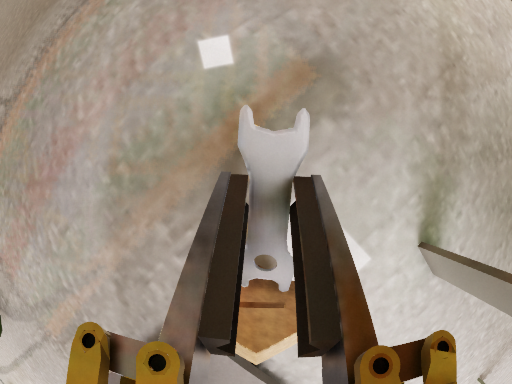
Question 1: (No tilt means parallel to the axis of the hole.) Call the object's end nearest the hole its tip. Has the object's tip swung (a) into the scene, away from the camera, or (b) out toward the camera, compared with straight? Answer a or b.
b
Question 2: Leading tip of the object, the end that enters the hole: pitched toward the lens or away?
Toward the lens
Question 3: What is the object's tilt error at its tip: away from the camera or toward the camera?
The tip is off by 8° toward the camera.
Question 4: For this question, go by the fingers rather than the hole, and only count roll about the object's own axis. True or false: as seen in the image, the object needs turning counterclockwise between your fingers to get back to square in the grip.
True
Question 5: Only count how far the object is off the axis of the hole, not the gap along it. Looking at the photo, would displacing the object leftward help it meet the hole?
Yes
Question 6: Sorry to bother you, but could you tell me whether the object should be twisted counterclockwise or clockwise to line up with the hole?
Counterclockwise
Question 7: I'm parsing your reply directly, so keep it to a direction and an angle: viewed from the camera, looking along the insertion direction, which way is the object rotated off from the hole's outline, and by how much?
clockwise 7°
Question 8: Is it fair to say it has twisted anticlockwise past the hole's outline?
No
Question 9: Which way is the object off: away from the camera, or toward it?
away
